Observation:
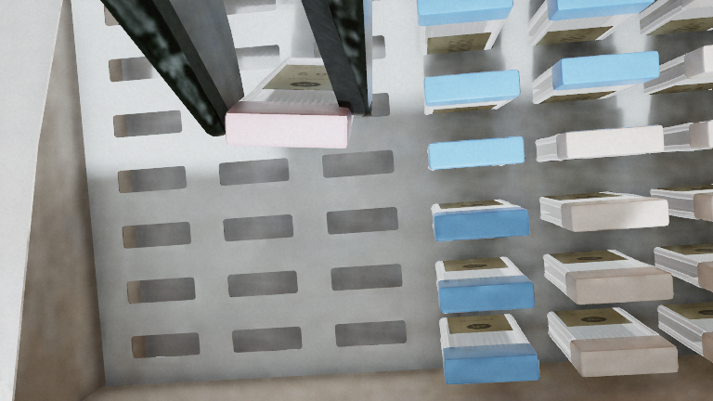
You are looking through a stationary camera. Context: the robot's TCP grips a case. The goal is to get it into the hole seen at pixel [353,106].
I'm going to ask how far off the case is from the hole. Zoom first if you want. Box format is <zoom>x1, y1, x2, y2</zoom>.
<zoom>190, 0, 410, 220</zoom>
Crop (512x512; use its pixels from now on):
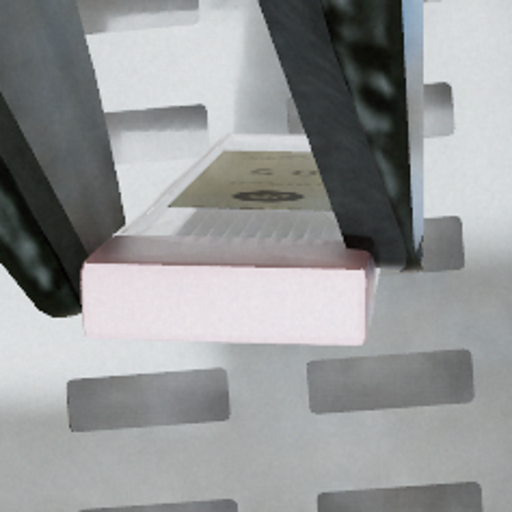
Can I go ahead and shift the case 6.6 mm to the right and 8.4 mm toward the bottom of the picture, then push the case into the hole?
No. Tilt the case's tail end 3° to the left and 15° toward the top of the picture, pivoting on its leading end. Turn it 6° anticlockwise, as seen from its tail end. Then make that move, and push it straight in.
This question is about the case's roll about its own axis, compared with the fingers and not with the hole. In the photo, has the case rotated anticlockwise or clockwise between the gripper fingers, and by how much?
It has rotated 12° clockwise between the fingers.
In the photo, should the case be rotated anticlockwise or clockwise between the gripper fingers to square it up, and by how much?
It should be rotated 12° anticlockwise between the fingers.
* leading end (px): [309, 160]
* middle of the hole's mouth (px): [380, 248]
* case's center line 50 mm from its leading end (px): [260, 242]
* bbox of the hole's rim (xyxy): [295, 213, 466, 283]
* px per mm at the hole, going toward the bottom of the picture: 9.5
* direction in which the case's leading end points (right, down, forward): [0.03, -0.29, 0.96]
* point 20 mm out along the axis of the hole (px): [362, 231]
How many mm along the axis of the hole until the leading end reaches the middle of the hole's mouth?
Hard to tell when looking along the axis: roughly 1 to 21 mm. A look from the side would settle it.
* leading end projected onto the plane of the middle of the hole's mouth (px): [318, 169]
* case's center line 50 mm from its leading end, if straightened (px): [226, 70]
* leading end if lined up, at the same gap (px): [374, 243]
